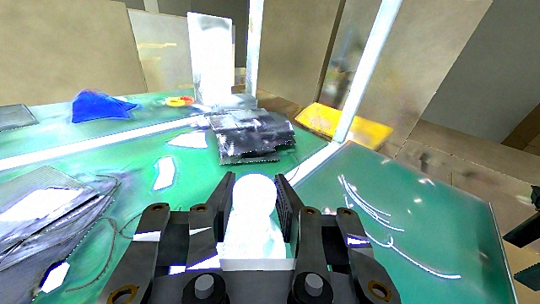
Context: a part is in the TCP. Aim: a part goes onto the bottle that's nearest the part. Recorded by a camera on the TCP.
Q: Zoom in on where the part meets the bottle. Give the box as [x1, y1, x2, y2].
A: [200, 160, 300, 260]
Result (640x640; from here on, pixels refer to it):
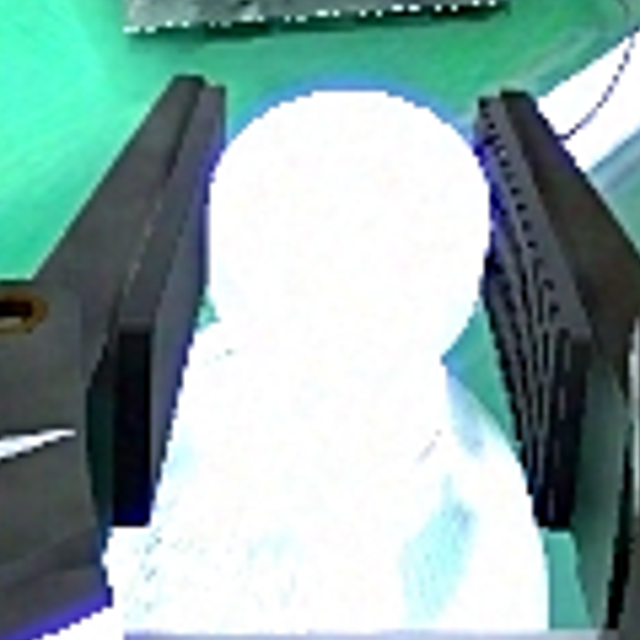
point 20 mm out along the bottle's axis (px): [357, 296]
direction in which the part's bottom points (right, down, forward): [-0.11, 0.70, 0.70]
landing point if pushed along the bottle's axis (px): [331, 382]
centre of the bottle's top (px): [345, 385]
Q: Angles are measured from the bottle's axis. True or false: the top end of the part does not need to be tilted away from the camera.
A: False
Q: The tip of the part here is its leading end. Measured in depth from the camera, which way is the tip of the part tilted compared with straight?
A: Away from the camera
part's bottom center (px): [345, 265]
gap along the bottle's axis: 25.7 mm
